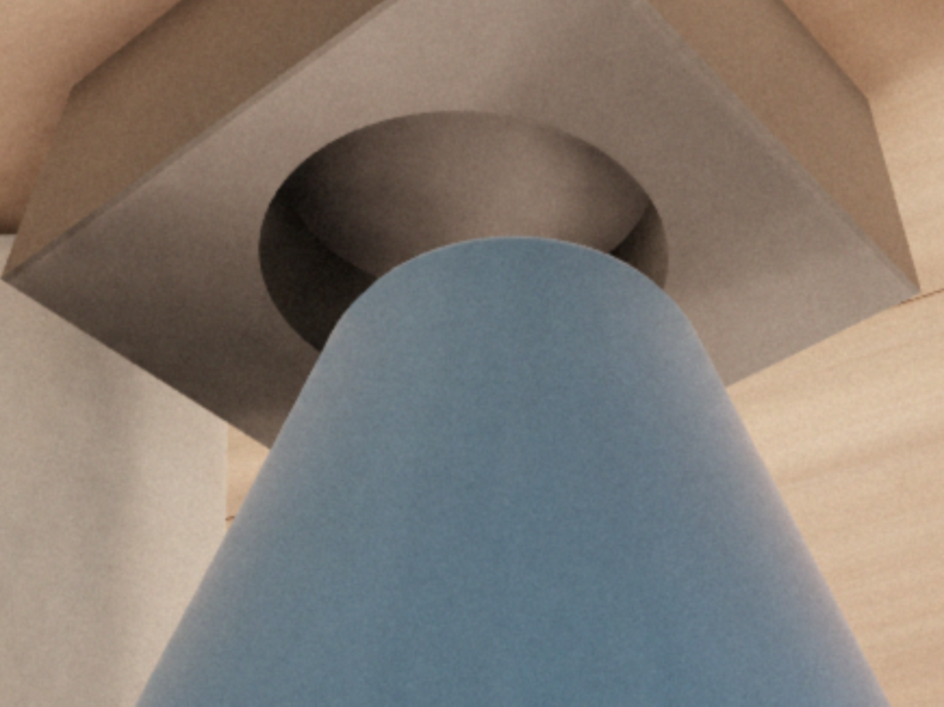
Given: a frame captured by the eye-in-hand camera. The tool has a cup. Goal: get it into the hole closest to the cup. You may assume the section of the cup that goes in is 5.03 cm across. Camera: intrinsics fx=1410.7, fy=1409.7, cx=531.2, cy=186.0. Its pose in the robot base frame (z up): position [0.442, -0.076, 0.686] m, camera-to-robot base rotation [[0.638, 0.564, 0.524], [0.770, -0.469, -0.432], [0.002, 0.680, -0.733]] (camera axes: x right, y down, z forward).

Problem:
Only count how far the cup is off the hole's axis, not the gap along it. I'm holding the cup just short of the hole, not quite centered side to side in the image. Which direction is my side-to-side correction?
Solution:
Leftward.
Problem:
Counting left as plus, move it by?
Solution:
6.3 mm
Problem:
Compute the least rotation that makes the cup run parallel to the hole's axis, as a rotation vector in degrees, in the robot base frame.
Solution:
[4, 4, 0]
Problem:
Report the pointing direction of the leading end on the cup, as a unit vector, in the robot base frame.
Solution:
[0.07, -0.07, -1.00]
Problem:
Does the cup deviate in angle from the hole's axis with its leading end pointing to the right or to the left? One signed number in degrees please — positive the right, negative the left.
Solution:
0
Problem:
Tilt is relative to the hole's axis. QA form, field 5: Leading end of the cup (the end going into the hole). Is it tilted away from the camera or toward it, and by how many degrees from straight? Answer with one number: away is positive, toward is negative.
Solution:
5°
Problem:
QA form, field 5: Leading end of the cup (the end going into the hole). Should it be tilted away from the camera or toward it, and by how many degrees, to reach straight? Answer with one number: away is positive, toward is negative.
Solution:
-5°
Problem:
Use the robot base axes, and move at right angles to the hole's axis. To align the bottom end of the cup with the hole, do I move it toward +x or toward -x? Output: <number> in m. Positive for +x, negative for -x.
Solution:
-0.0016
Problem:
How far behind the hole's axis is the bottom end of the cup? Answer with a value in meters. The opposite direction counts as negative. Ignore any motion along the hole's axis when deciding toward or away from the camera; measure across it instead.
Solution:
-0.0035
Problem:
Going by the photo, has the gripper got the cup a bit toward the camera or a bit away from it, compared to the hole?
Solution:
A bit toward the camera, 3.5 mm.
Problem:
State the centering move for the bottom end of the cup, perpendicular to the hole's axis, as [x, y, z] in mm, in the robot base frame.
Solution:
[-1.6, -7.0, 0.0]
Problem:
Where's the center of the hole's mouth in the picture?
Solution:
(464, 267)
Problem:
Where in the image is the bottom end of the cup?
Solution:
(514, 370)
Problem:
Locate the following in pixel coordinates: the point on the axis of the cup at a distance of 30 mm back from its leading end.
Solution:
(514, 591)
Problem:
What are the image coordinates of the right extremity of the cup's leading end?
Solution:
(697, 374)
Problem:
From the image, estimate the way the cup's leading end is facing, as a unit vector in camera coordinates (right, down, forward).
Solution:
[-0.01, -0.61, 0.79]
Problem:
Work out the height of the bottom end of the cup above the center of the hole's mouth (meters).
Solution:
0.0193 m
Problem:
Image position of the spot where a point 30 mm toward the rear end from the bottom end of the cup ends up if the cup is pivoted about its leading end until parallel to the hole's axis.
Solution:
(512, 608)
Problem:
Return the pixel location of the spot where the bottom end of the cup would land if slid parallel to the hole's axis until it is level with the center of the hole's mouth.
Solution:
(515, 249)
